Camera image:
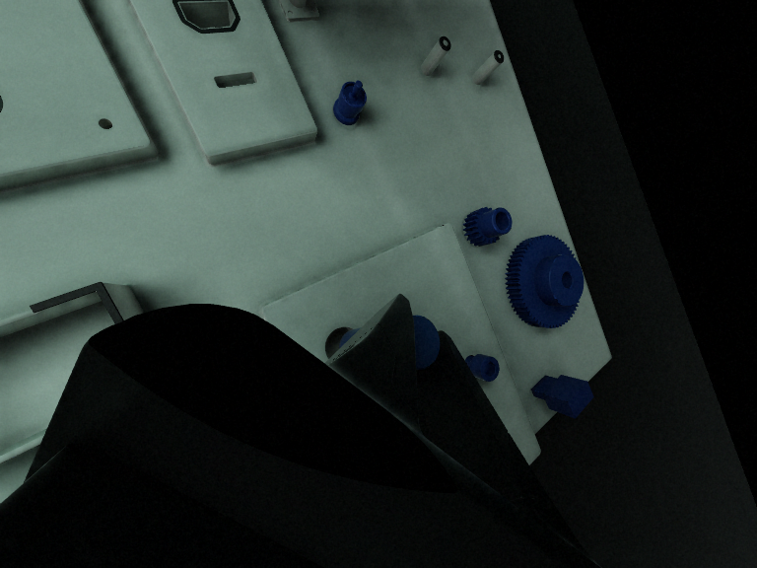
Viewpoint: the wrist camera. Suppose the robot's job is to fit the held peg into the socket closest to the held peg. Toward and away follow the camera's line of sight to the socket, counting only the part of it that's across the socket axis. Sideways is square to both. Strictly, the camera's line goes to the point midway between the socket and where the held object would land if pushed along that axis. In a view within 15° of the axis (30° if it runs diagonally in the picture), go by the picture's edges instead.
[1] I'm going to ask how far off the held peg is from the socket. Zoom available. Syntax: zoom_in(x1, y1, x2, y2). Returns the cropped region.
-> zoom_in(300, 290, 430, 420)
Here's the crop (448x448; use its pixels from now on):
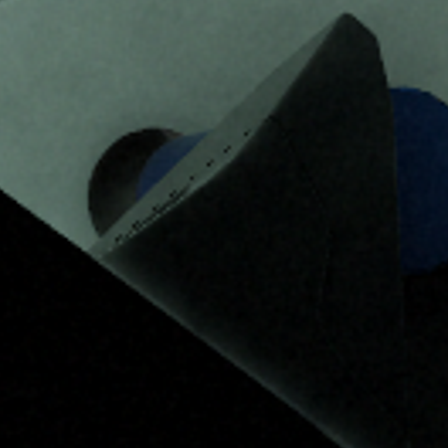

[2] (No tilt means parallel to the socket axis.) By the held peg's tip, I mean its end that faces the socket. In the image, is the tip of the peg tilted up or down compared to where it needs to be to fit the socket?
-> down

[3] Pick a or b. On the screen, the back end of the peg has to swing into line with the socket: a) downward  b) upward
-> a

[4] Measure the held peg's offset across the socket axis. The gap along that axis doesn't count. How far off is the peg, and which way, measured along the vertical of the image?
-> 1.9 mm toward the top

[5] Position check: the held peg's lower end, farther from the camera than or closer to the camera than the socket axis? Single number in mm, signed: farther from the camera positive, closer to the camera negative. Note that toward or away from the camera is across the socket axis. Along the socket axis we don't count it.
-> 3.9

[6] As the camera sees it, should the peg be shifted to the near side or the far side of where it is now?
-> the near side
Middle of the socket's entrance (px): x=153, y=193
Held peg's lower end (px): x=192, y=197
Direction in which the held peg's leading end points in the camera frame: [-0.45, 0.23, 0.86]
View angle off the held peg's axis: 22.5 degrees
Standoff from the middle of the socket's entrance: 3.3 mm
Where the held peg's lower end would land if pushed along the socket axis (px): x=184, y=193
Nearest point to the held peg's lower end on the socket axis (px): x=160, y=197
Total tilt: 11.2 degrees
